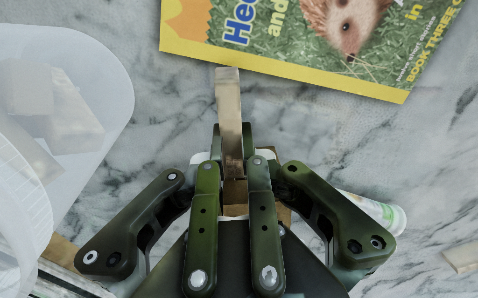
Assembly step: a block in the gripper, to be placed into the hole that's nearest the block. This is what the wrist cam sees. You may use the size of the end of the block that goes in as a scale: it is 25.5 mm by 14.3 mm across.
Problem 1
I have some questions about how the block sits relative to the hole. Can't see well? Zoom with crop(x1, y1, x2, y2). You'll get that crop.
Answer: crop(160, 30, 330, 200)
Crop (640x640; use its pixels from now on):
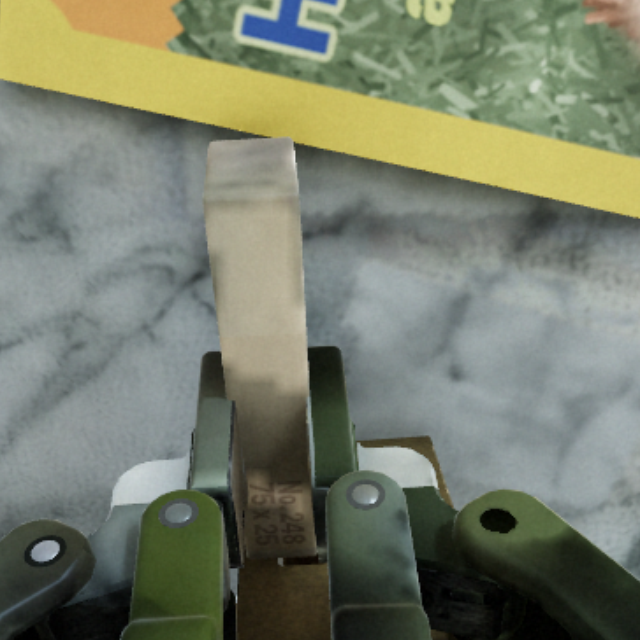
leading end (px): (280,516)
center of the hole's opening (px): (314,525)
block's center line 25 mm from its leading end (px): (271,422)
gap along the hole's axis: 2.6 mm
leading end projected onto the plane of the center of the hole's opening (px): (281,526)
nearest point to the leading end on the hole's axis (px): (313,515)
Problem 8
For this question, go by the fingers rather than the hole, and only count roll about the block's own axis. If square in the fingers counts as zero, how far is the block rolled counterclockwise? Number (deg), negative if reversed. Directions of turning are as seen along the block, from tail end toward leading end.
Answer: 1
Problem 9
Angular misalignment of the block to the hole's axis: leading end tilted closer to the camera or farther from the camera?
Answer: farther
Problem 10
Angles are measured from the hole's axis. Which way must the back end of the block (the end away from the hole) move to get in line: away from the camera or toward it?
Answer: Away from the camera
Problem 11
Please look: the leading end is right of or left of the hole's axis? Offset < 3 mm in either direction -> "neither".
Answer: left
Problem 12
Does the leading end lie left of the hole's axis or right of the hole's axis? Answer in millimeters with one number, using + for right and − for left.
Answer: -6.9
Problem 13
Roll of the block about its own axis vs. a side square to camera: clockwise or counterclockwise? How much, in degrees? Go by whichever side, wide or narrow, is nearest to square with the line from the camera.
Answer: 2° clockwise
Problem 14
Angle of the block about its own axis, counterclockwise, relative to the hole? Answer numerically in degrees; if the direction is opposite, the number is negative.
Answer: 0
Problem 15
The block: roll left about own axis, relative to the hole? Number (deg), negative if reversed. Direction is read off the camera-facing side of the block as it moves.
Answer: 0
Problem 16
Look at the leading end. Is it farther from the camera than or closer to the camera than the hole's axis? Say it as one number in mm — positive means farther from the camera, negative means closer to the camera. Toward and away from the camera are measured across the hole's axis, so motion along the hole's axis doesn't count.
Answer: 0.5
